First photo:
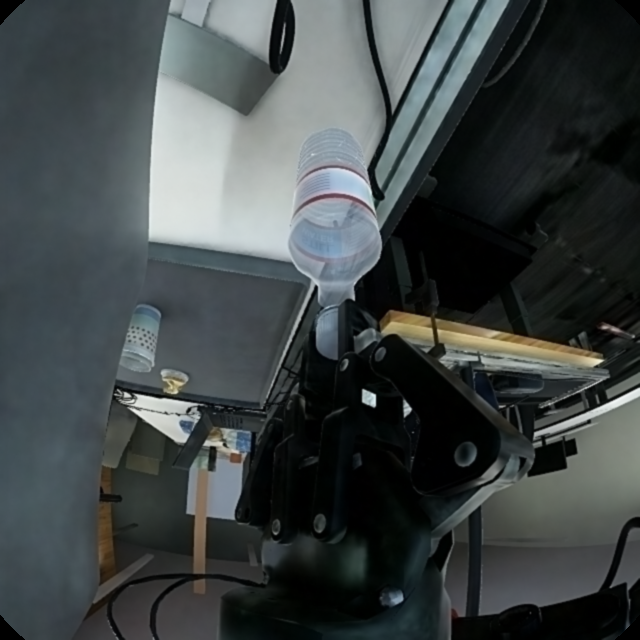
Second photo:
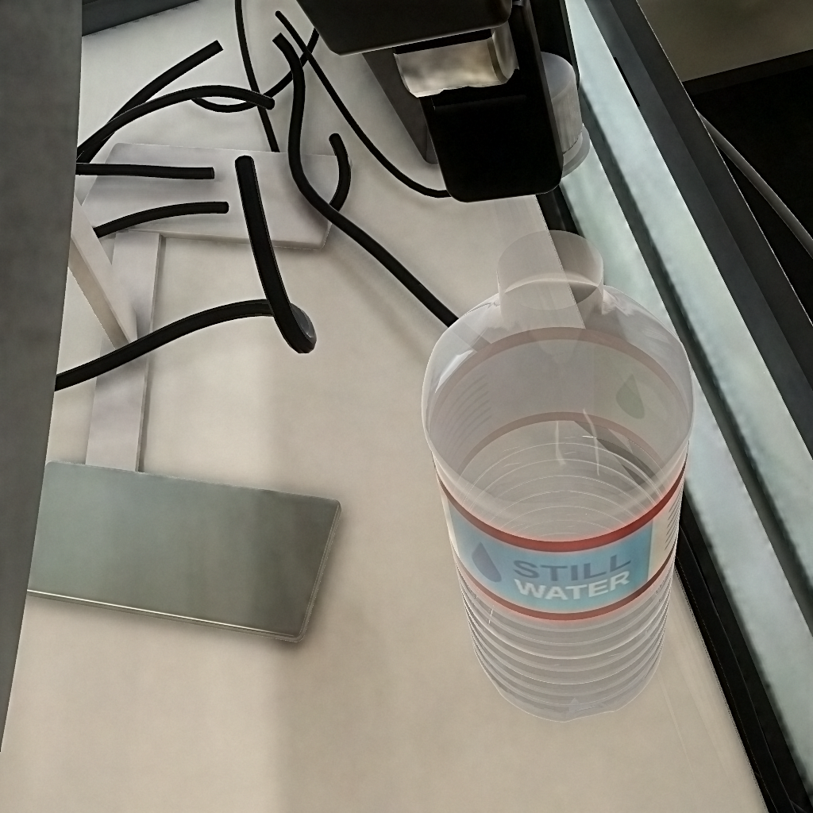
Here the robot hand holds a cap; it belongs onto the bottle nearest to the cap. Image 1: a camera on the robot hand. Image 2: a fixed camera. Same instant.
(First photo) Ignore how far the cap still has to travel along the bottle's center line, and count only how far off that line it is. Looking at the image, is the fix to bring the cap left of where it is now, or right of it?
The fix is to bring it left.
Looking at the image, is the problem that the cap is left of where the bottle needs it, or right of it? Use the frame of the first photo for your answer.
It's right of it.
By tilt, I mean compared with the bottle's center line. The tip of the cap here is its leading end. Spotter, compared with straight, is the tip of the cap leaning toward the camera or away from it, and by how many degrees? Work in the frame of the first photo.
Away from the camera, 13°
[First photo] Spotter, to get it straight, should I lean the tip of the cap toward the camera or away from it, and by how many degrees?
Toward the camera, 13°
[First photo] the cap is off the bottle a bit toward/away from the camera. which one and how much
toward, 11.1 mm
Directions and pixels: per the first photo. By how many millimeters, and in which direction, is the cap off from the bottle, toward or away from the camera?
11.1 mm toward the camera
